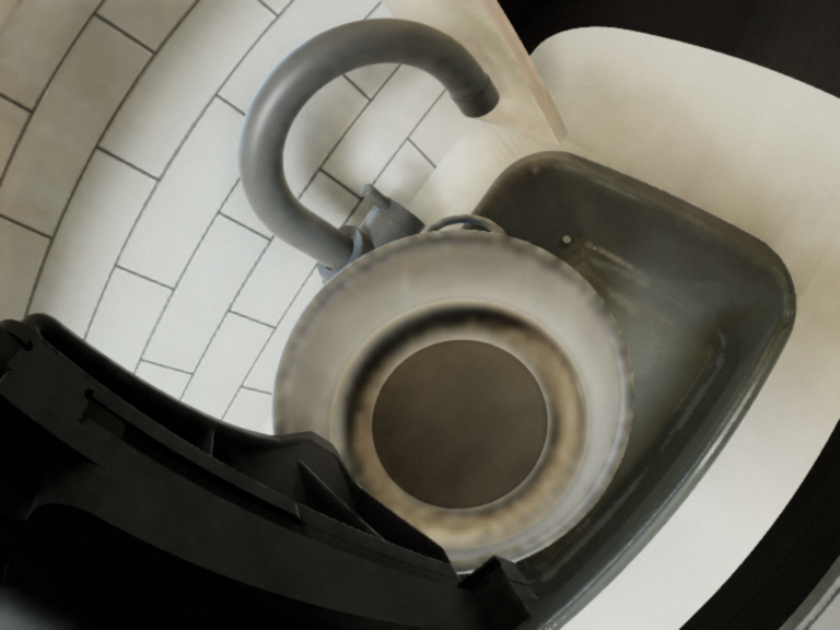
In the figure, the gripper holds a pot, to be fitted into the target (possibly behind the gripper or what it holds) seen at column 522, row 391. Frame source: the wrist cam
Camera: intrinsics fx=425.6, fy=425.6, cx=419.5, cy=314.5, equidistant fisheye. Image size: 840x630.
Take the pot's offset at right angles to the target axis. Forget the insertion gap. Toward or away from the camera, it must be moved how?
Toward the camera
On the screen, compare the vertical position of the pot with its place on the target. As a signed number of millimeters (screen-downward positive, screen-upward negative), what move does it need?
-20 mm
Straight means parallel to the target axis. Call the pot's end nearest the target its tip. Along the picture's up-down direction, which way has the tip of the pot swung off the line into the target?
Downward
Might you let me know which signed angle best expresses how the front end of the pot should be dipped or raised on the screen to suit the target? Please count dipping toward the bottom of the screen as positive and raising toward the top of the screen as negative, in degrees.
-16°
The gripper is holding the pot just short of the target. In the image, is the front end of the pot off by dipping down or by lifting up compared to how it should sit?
down
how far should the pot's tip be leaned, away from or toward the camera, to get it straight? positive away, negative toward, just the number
-20°
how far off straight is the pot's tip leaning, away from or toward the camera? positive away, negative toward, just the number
+20°
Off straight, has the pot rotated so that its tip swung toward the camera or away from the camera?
Away from the camera
